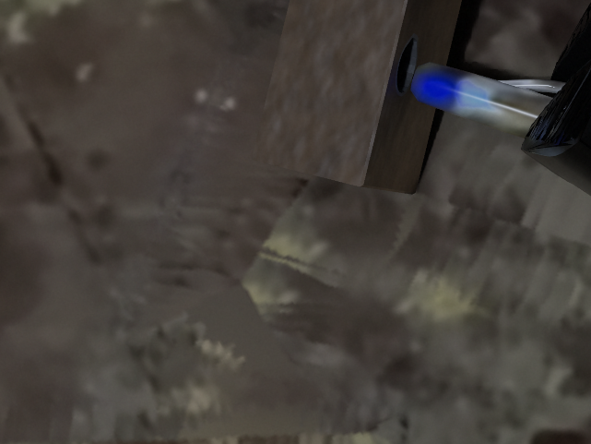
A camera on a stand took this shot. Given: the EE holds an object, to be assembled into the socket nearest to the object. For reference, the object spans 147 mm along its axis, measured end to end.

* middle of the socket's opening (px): [406, 67]
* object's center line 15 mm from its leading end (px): [488, 102]
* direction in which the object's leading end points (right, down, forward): [-0.93, -0.31, 0.18]
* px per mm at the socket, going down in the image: 5.3
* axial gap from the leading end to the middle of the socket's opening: 1.5 mm
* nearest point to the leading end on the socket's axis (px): [414, 69]
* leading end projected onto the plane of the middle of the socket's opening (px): [406, 76]
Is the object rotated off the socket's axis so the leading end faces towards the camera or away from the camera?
towards
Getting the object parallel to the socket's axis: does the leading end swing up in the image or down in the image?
down
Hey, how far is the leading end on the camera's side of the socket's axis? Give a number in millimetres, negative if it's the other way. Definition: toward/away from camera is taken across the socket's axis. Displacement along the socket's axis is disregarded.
-1.7
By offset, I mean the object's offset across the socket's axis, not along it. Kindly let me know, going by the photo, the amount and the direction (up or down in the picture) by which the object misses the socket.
Down, 1.7 mm
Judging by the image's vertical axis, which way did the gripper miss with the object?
Down
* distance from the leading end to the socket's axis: 2.4 mm
